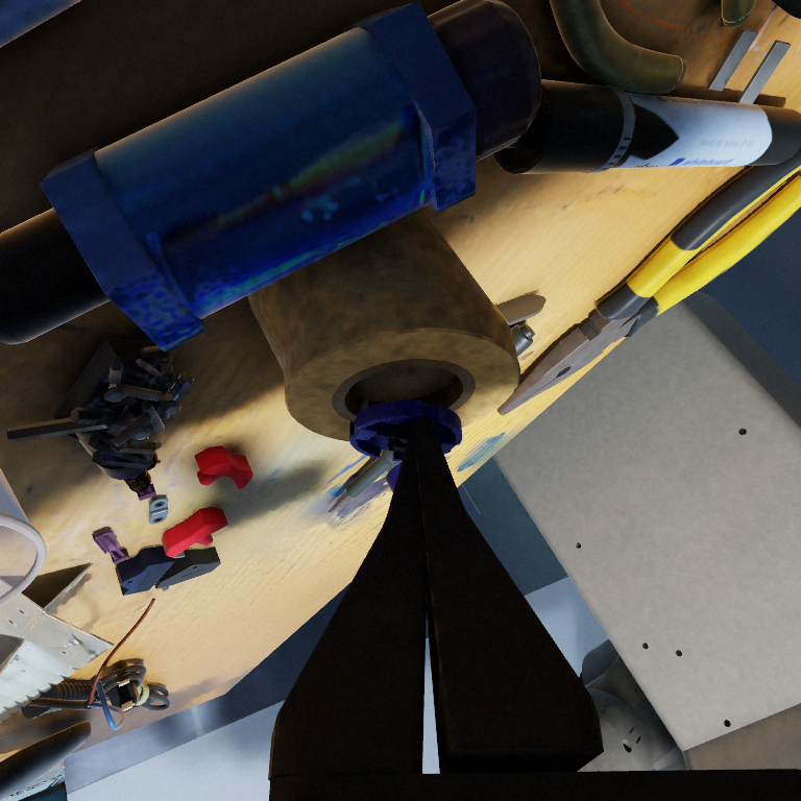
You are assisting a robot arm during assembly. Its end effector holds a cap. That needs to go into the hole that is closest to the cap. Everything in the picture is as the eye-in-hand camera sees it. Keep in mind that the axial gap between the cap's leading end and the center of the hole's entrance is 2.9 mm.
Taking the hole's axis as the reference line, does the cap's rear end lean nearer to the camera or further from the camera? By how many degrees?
nearer, 1°
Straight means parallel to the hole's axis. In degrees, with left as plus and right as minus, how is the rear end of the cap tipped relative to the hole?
+6°
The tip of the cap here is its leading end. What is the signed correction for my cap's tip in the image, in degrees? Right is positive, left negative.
-6°
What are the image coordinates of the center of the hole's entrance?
(404,396)
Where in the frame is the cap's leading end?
(405,407)
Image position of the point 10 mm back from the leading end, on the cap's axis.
(405,445)
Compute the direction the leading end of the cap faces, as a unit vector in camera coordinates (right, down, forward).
[-0.01, -0.89, 0.46]
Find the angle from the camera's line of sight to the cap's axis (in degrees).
63°
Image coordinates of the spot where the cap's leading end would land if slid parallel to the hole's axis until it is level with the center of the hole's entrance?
(403,397)
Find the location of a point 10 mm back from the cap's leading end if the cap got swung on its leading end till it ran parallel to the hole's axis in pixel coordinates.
(410,444)
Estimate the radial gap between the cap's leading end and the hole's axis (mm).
1 mm
